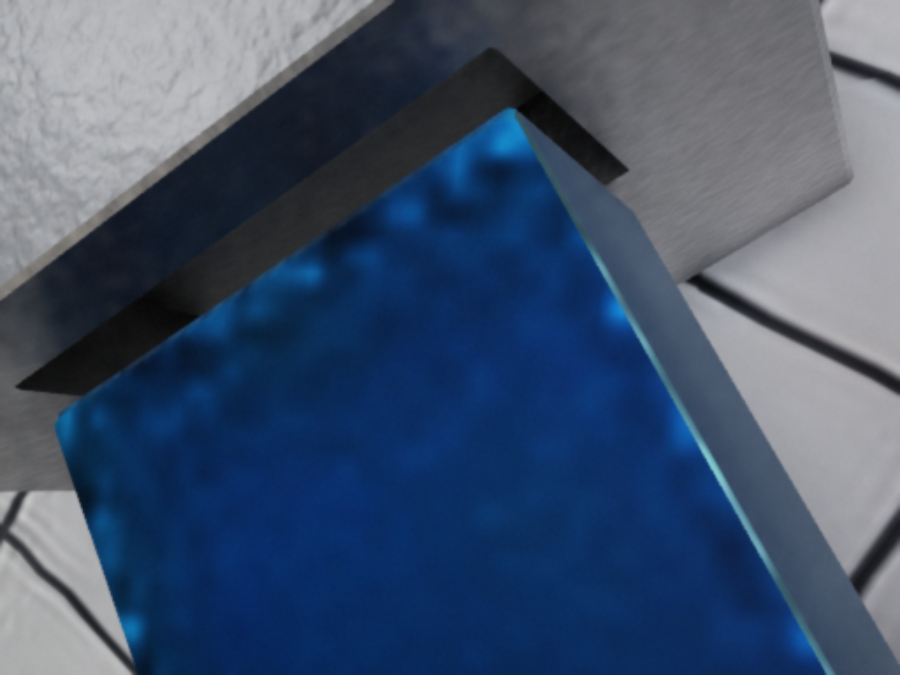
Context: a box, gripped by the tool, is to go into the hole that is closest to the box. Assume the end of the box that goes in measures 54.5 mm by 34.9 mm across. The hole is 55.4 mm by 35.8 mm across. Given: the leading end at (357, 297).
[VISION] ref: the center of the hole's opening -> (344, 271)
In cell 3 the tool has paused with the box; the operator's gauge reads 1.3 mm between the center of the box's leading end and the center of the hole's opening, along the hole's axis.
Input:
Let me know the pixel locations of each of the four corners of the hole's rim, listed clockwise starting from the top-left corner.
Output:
(11, 388), (506, 34), (629, 170), (246, 413)
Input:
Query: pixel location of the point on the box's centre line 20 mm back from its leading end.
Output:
(436, 469)
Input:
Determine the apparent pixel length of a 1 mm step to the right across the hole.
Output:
10.0
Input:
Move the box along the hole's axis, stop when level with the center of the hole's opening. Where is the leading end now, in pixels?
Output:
(352, 286)
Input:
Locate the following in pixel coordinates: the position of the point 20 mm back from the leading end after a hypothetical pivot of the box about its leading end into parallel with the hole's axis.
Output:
(434, 470)
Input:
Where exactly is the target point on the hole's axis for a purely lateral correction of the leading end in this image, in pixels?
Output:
(348, 282)
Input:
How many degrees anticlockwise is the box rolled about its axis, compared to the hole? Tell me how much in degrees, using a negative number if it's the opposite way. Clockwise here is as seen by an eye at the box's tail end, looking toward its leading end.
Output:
-1
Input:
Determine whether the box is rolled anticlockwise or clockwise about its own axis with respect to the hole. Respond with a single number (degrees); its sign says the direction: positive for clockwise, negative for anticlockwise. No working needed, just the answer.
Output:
1
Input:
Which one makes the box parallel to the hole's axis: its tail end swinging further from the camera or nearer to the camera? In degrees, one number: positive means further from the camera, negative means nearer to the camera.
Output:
0
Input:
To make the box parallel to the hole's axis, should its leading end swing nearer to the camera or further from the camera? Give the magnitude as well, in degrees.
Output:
0 degrees
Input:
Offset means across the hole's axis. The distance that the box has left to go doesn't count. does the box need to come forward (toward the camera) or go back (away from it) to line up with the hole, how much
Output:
forward, 4.4 mm
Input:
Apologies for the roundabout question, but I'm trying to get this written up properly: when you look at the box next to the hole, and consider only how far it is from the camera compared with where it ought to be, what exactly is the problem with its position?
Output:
It's too far from the camera
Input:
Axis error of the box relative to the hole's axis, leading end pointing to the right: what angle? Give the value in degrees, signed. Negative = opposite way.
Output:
-1
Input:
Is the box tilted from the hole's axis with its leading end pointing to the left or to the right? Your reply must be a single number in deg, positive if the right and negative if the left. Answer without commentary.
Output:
-1
